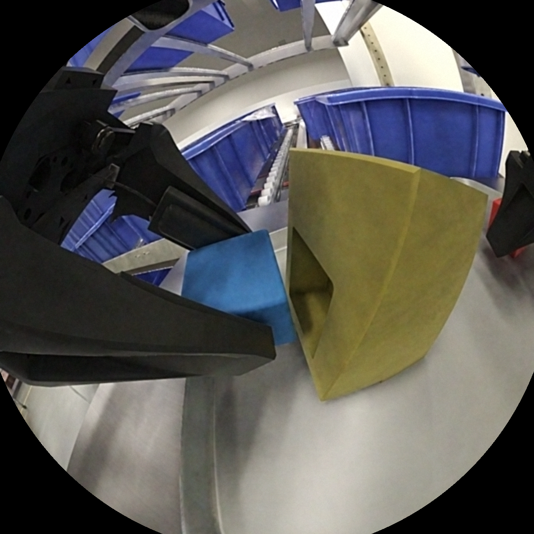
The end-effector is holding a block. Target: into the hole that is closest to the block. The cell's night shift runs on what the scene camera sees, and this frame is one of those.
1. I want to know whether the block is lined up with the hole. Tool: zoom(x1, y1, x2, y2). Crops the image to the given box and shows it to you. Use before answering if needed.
zoom(100, 170, 370, 440)
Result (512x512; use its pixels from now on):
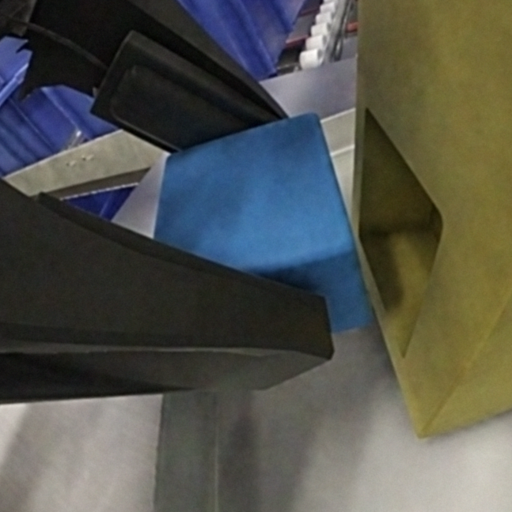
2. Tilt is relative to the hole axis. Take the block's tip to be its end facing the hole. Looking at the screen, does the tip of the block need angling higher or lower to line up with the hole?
Lower
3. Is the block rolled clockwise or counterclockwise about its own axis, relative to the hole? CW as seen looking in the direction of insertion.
Clockwise
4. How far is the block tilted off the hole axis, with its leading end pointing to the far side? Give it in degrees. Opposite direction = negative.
-10.5
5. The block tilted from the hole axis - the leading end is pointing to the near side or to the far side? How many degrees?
Near side, 10.5°
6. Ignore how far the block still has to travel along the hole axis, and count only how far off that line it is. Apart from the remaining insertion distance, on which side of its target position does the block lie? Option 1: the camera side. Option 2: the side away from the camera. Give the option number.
2
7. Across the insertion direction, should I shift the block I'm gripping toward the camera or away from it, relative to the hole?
I should shift it toward the camera.
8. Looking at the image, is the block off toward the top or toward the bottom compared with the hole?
It's off toward the top of the image.
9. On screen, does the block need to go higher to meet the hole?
No
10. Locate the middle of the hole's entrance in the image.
[386, 230]
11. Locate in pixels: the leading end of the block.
[347, 219]
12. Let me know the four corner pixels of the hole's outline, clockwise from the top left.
[365, 104], [445, 220], [403, 361], [357, 235]
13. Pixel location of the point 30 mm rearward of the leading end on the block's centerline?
[219, 252]
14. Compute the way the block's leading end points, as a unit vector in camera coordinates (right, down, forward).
[0.96, -0.26, -0.04]
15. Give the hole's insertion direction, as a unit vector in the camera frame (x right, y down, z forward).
[0.99, -0.11, 0.12]
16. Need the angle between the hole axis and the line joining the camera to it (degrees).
73.2°
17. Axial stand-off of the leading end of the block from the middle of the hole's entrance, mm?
8 mm
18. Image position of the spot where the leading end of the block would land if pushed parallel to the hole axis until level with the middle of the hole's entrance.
[380, 215]
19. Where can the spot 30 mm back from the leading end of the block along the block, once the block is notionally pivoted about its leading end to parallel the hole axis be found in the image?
[210, 235]
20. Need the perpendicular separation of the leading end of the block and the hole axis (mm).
5 mm
